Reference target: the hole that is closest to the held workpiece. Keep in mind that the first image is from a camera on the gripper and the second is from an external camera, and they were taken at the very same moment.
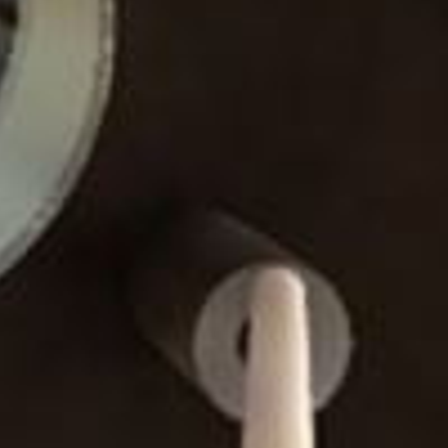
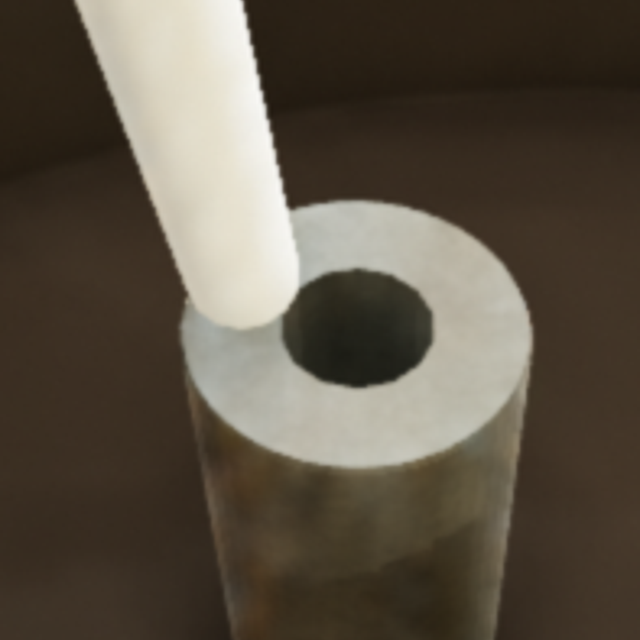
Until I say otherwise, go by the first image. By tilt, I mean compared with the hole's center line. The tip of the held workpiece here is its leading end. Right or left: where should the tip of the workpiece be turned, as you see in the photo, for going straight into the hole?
left
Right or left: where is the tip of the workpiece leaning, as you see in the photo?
right
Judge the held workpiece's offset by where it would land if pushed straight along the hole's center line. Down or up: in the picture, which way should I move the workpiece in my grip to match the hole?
down
